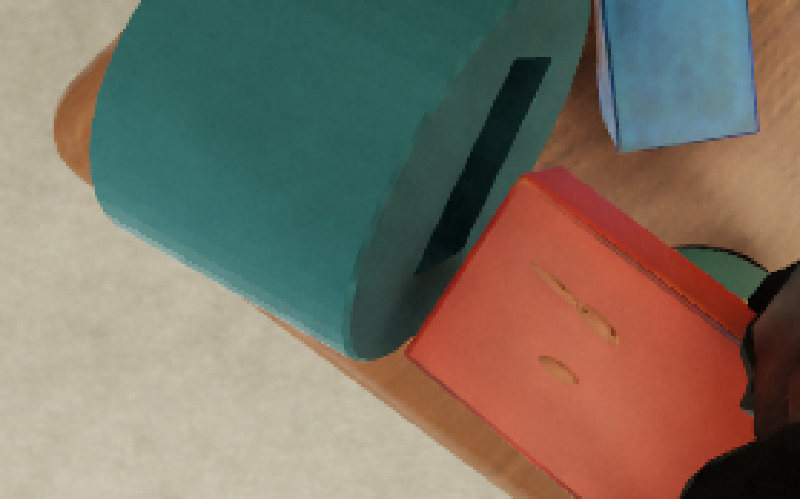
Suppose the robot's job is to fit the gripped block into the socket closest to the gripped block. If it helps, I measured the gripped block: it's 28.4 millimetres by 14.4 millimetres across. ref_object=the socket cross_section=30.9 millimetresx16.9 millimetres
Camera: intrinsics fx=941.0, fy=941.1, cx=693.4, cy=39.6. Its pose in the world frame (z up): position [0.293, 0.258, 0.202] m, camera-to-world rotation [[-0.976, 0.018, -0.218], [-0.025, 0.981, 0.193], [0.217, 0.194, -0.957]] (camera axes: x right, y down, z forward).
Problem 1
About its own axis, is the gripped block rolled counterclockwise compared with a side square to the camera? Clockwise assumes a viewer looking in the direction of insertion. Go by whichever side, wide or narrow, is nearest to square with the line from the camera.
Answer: Yes
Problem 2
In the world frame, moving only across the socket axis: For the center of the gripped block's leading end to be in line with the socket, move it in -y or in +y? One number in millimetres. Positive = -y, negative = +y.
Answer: +9.5
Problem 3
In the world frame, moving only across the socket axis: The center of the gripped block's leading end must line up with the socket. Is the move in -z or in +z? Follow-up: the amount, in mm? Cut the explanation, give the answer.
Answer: -z, 1.8 mm
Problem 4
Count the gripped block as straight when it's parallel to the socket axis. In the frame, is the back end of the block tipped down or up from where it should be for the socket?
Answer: down
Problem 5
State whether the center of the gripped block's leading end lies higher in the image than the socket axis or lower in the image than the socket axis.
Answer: Lower
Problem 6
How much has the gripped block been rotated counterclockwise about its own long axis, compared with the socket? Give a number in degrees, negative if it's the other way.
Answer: 0
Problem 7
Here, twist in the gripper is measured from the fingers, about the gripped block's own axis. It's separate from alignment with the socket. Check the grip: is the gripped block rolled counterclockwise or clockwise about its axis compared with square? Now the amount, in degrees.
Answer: Clockwise, 1°
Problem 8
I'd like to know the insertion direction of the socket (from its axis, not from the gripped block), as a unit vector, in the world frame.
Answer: [0.83, -0.38, -0.40]
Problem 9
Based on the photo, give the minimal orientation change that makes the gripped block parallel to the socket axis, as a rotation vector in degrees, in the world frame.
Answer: [1, -6, 7]
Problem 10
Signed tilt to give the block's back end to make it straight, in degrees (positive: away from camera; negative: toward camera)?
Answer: +2°
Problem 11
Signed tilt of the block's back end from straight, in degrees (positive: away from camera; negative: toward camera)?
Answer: -2°
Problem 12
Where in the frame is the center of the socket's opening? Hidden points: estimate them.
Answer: [486, 161]
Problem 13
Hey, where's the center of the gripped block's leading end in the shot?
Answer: [483, 254]
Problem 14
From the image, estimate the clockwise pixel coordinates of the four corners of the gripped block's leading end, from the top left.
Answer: [520, 170], [560, 162], [450, 328], [398, 356]
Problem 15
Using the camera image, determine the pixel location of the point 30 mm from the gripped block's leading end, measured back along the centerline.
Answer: [665, 397]
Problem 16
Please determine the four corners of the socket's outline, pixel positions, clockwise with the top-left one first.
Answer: [514, 58], [553, 57], [462, 250], [411, 279]
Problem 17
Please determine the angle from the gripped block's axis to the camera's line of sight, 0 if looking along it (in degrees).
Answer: 76°
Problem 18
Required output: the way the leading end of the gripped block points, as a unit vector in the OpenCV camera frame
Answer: [-0.81, -0.55, 0.20]
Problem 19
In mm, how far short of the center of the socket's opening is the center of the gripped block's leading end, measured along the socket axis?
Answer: 5.4 mm
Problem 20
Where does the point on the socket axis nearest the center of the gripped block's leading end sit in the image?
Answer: [521, 179]
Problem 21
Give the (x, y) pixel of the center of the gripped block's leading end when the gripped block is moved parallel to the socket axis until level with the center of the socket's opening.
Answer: [448, 235]
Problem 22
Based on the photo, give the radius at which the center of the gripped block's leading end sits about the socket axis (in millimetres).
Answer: 11.0 mm
